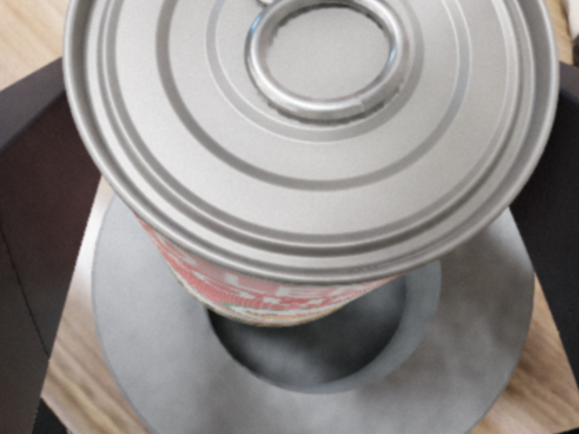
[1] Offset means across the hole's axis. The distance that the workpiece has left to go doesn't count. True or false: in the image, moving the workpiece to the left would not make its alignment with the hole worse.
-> False
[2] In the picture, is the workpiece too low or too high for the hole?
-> It's too high in the picture.
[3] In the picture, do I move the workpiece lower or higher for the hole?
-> Move it lower in the picture.
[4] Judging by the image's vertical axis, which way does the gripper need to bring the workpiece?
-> Down
